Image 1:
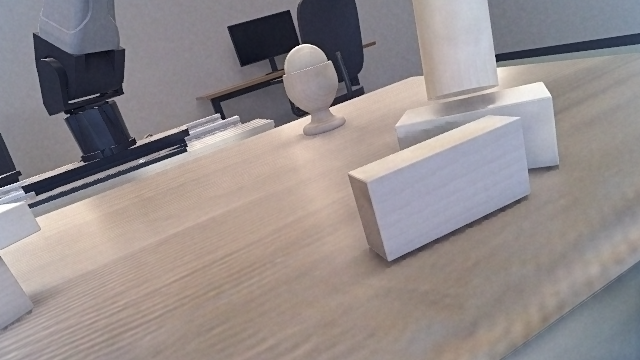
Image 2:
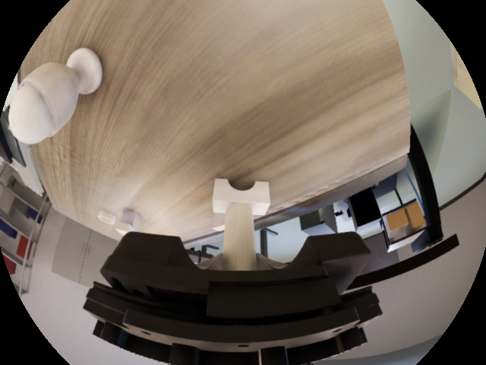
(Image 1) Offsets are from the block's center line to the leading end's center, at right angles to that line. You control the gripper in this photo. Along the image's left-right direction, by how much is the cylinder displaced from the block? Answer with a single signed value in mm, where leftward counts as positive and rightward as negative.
+1.6 mm
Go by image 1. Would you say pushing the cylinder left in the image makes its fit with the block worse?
Yes
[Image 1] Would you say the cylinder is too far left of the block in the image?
Yes
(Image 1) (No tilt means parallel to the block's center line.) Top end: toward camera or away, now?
away
